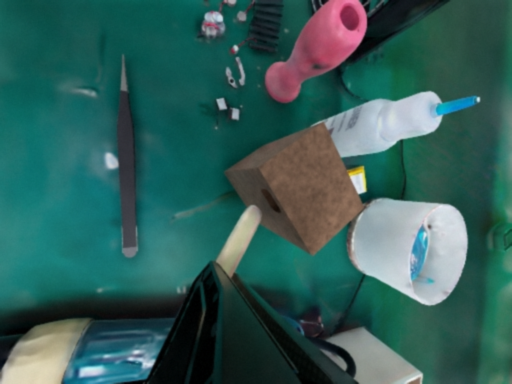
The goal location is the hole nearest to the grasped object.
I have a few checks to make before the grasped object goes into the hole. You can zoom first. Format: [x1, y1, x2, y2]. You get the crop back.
[180, 140, 330, 290]
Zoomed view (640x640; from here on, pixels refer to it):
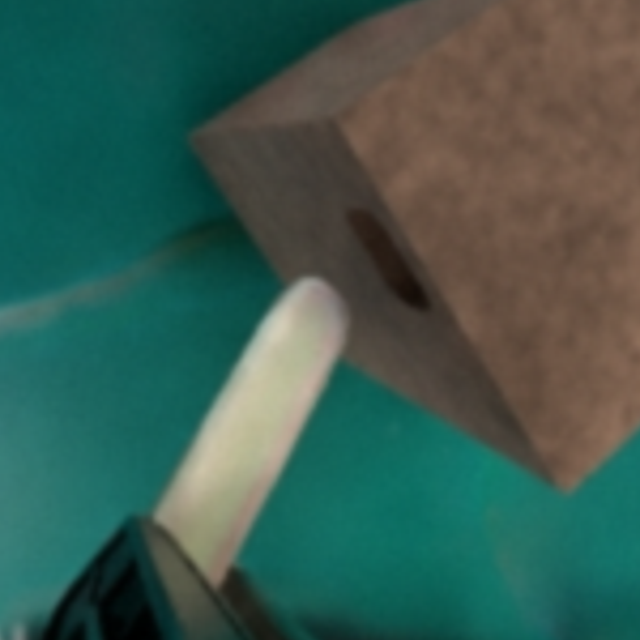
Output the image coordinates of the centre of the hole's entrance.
(387, 260)
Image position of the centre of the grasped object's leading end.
(326, 288)
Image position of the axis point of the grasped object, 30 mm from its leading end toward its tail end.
(198, 516)
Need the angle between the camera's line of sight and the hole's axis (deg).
73 deg
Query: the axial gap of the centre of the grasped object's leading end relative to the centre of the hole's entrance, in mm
7 mm
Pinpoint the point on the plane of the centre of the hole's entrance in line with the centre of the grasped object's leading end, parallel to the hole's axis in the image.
(372, 253)
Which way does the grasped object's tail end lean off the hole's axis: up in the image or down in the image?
down
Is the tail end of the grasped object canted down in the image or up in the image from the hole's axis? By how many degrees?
down, 22 deg
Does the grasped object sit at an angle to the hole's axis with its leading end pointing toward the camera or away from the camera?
away
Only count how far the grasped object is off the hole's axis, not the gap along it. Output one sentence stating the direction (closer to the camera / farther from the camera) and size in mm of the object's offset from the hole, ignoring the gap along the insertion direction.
The object is 4 mm farther from the camera.
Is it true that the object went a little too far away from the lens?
Yes
